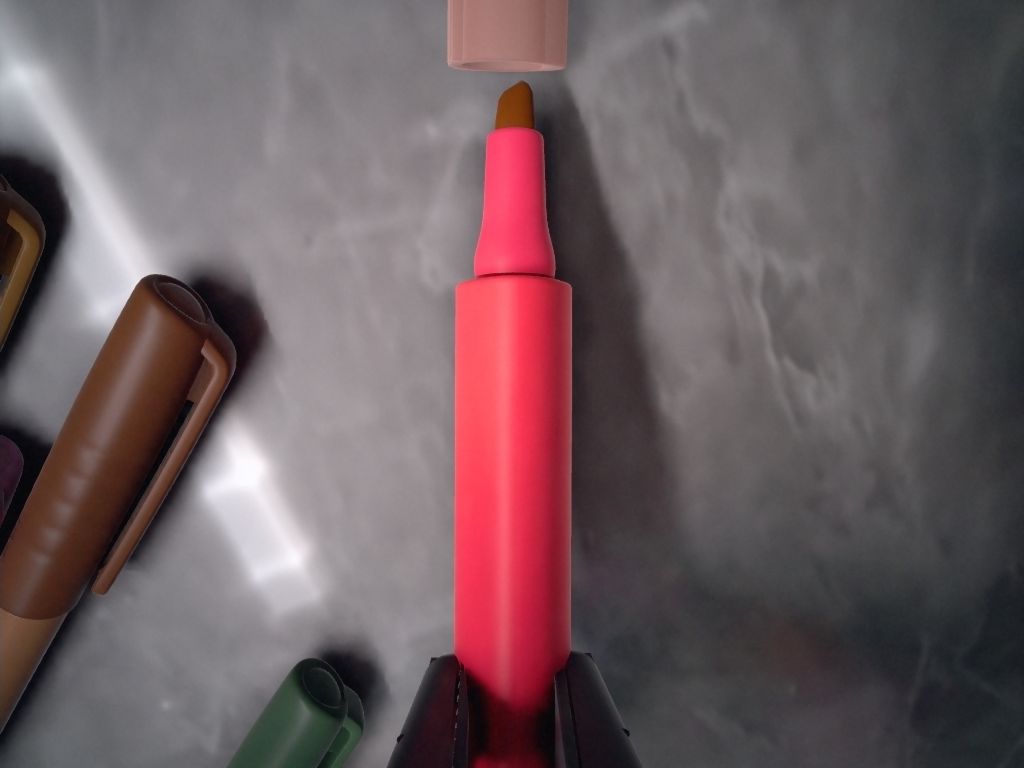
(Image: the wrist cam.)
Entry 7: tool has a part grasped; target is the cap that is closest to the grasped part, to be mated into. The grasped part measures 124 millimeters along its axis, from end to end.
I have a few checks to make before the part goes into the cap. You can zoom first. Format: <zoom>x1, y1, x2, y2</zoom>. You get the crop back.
<zoom>400, 10, 640, 250</zoom>
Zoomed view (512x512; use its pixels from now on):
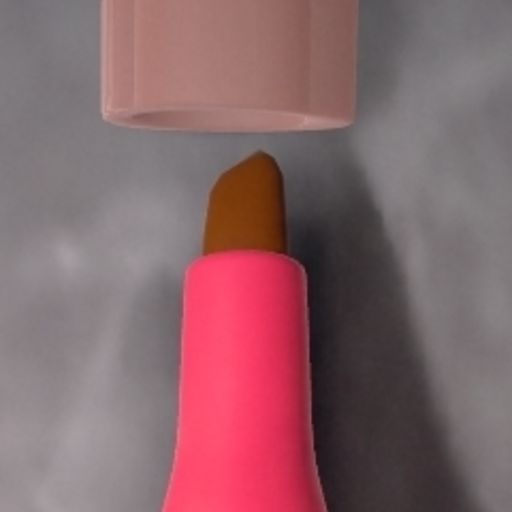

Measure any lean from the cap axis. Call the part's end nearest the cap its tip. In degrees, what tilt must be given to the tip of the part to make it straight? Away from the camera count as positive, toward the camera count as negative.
-18°

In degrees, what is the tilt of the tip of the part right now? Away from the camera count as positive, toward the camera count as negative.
+18°

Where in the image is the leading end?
[253, 150]

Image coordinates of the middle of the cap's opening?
[221, 120]

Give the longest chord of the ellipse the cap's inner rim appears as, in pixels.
174 px

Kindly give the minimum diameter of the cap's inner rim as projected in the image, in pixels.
18 px

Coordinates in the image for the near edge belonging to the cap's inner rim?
[221, 110]

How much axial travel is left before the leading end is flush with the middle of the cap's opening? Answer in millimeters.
1.7 mm

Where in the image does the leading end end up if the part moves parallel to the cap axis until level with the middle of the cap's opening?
[254, 119]

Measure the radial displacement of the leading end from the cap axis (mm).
2.0 mm
